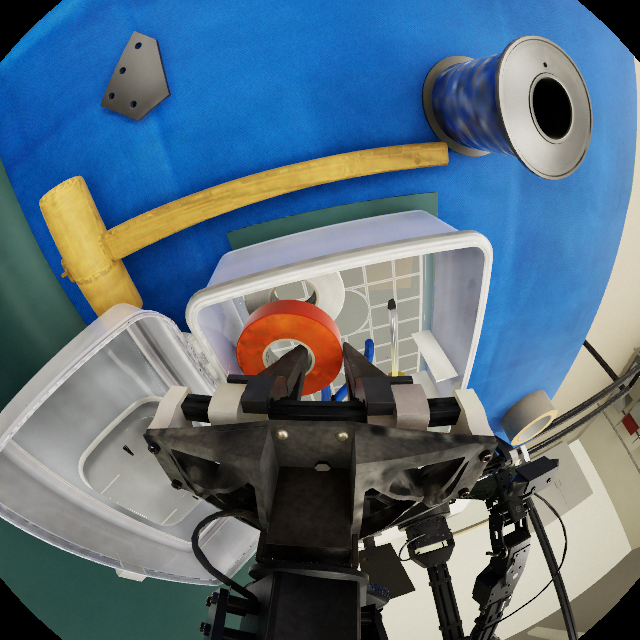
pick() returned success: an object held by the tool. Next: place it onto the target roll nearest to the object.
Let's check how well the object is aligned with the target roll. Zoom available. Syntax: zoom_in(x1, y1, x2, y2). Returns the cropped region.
zoom_in(180, 130, 440, 390)
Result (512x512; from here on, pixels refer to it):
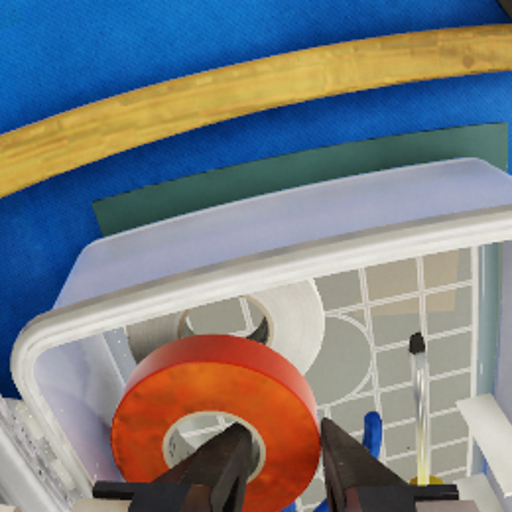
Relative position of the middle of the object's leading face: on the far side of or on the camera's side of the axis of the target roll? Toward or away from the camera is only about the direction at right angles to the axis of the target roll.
far side
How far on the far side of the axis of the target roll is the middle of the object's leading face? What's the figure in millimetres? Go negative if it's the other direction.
26.8
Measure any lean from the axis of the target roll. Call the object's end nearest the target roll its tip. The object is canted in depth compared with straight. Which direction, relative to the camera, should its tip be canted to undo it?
Toward the camera
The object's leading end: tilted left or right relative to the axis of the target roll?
right
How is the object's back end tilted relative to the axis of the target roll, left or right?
left
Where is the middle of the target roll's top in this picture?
(225, 333)
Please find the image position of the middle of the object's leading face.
(218, 421)
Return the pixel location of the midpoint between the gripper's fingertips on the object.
(286, 433)
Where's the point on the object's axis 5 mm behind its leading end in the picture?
(217, 429)
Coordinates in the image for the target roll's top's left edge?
(125, 339)
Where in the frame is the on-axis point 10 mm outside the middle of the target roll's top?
(227, 348)
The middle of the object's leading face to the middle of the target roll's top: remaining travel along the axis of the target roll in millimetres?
17.7 mm
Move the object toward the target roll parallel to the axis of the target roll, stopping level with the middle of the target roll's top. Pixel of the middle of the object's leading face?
(216, 391)
